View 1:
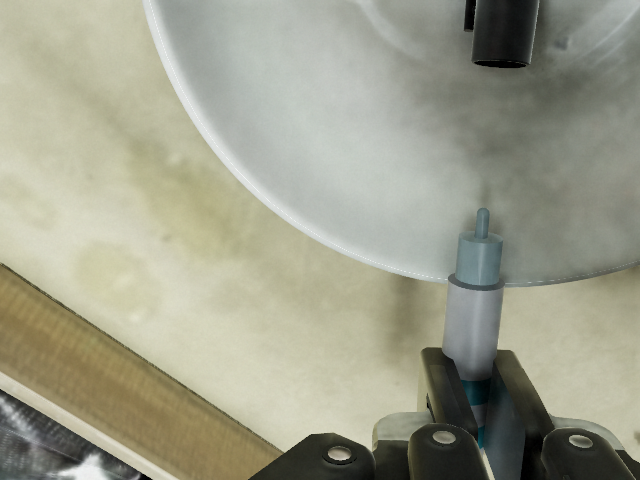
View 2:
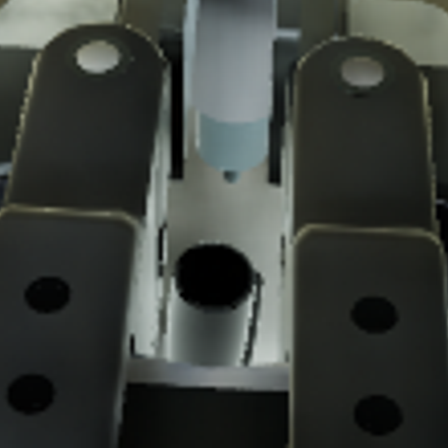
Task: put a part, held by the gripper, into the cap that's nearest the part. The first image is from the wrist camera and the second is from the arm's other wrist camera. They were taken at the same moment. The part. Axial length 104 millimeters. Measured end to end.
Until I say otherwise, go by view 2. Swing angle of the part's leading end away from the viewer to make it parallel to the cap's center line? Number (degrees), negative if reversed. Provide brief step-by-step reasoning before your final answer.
If it were straight, the part would be seen about 34° from end-on
It's seen about 43° from end-on
Its tail end leans 43 - 34 = 9° away from the viewer, so its leading end points toward the viewer
=> 9
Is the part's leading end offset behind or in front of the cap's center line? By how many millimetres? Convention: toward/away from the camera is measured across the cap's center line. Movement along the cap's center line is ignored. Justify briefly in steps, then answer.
View 2: leading end at (231, 180), cap at (214, 275)
View 1: leading end at (483, 207), cap at (499, 64)
Let g be the gap along the axis, d the offset away from view 2's camera, and s the offset to the right in view 2
s ≈ 0.7 mm
In view 2 it looks 12.7 mm out along the axis: 0.51 g + 0.86 d = 12.7
In view 1 it looks 29.6 mm out along the axis: 0.99 g + 0.12 d - 0.04 s = 29.6
Solving: g = 30.3 mm, d = -3.2 mm
=> 3.2 mm in front
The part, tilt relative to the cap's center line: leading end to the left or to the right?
Right
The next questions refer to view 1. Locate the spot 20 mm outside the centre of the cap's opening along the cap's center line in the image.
(488, 159)
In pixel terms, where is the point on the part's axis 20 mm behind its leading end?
(475, 294)
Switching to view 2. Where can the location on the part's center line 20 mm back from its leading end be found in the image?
(235, 68)
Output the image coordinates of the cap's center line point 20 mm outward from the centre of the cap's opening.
(223, 203)
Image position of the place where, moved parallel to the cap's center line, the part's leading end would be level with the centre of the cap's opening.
(216, 293)
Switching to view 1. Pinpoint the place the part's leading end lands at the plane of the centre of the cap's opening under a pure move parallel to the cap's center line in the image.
(500, 62)
